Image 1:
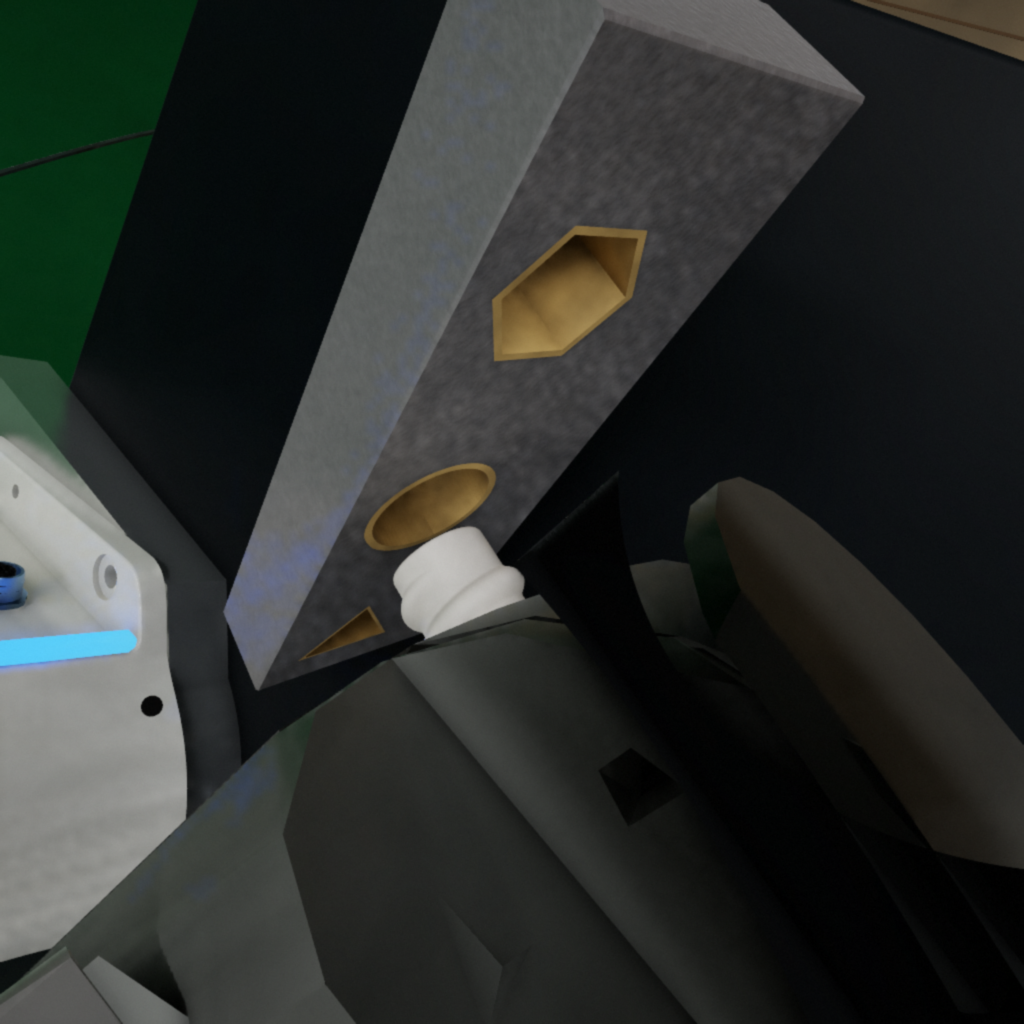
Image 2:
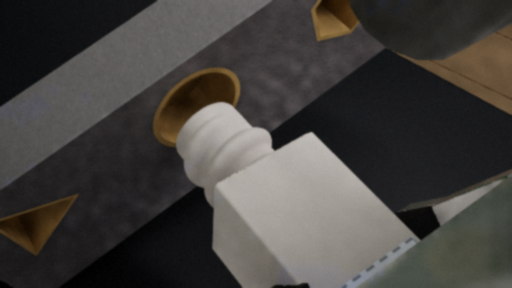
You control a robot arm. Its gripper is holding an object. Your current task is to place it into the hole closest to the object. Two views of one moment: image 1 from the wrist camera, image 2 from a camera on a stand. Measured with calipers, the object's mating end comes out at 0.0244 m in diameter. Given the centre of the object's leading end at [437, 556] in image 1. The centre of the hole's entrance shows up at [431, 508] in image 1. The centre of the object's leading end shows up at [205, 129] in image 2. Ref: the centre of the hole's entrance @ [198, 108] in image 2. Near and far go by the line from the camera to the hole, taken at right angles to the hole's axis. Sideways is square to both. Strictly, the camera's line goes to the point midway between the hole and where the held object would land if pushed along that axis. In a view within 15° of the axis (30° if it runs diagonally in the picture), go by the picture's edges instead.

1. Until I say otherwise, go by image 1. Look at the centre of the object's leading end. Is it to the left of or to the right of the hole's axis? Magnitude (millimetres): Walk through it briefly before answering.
Leading end at [437, 556], hole at [431, 508]
Gap along the axis ≈ 9.4 mm
Pushed straight in, it lands at [416, 518]
Its miss has a component of 18.3 px to the left
Scale that way ≈ 4.97 px/mm
Offset = 18.3 / 4.97 = 3.7 mm
So: left, 3.7 mm
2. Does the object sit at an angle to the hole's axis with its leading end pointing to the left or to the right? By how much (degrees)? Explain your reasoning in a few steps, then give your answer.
Leading end at [437, 556]
10 mm back along its center line: [462, 597]
If it were straight, that would be at [460, 599]
The difference has a component of 2.6 px to the right
At about 5.2 px/mm, that's 2.6 / 5.2 = 0.5 mm
Its tail end leans asin(0.5 / 10) = 3° that way, so its leading end points to the left
So: left, 3 degrees
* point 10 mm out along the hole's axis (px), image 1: [454, 549]
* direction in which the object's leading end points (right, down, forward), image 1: [-0.53, -0.78, 0.34]
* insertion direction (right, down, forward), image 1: [-0.49, -0.80, 0.34]
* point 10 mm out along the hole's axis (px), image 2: [216, 130]
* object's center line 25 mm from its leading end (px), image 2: [259, 190]
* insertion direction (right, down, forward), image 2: [-0.57, -0.65, 0.51]
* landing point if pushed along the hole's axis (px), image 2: [188, 108]
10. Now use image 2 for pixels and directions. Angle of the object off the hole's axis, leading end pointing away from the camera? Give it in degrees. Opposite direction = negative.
-2
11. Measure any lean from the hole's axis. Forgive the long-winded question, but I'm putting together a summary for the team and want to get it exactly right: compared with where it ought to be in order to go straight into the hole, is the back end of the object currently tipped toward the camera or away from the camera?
Away
